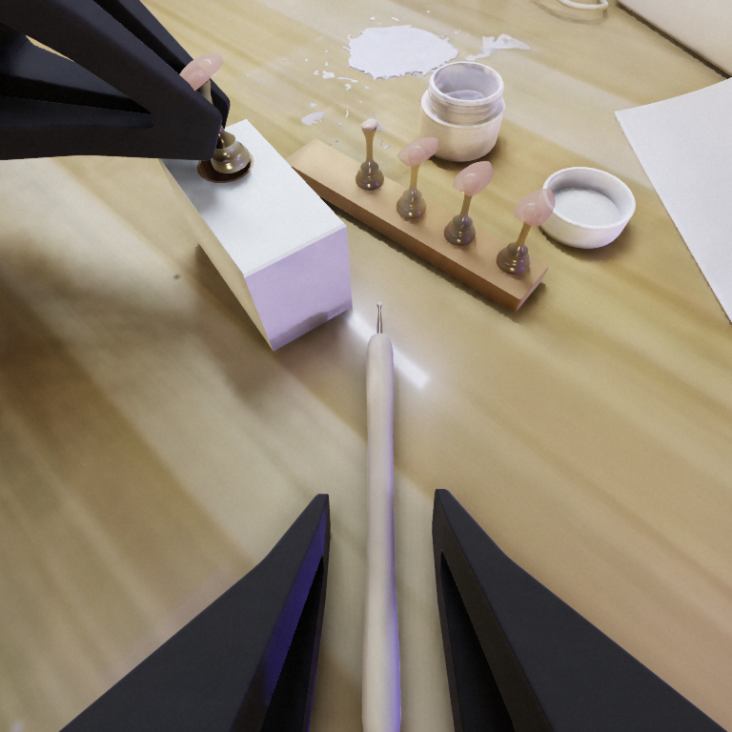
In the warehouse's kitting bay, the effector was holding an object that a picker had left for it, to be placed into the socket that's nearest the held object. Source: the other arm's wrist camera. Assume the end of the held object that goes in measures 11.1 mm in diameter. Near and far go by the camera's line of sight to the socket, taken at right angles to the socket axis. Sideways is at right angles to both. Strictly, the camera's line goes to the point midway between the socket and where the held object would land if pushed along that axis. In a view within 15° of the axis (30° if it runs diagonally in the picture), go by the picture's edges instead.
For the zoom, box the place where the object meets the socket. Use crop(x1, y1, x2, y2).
crop(110, 50, 320, 260)
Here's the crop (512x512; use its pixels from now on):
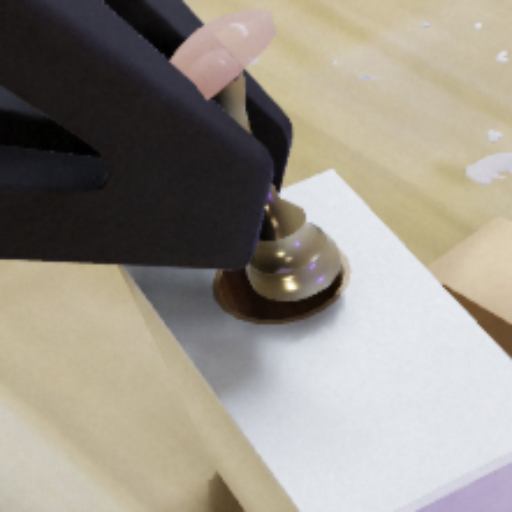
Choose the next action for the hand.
Swing the object's top 5° right and 3° toward the camera, pivoting on its lower end. Shift the object 2 mm left and 4 mm away from the camera. Then push it straight in.
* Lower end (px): [297, 272]
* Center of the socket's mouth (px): [281, 277]
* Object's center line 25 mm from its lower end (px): [205, 51]
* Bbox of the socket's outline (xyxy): [219, 238, 343, 319]
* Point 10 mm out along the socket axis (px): [256, 202]
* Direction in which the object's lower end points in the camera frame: [0.11, 0.49, 0.87]
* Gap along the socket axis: 3 mm
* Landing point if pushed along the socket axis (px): [304, 295]
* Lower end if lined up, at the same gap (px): [274, 255]
